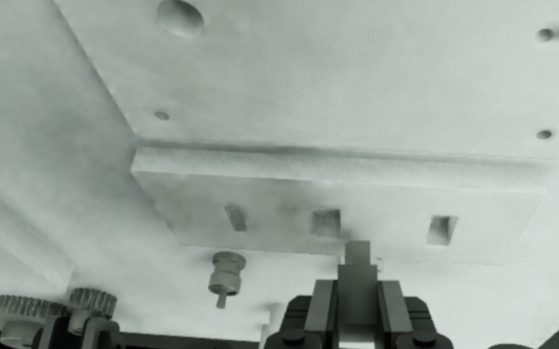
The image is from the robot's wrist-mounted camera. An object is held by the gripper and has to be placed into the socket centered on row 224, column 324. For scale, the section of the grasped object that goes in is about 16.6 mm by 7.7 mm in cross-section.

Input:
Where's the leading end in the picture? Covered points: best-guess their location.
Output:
(357, 251)

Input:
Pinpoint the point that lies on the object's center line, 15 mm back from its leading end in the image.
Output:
(357, 296)

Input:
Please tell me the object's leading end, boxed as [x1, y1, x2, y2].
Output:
[345, 240, 370, 261]

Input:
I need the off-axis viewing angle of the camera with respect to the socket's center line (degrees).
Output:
63

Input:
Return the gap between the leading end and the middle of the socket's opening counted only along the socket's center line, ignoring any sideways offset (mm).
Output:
7.0

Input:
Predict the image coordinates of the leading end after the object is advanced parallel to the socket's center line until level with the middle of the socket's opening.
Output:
(359, 232)

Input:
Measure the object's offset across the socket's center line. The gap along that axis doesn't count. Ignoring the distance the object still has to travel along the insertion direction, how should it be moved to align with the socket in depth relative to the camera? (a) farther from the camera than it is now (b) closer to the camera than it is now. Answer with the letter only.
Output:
b

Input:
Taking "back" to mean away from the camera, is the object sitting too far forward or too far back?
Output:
too far back

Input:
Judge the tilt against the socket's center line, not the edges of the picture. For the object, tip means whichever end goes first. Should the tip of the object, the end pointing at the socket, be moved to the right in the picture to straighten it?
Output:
Yes

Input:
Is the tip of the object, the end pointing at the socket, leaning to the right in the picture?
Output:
No
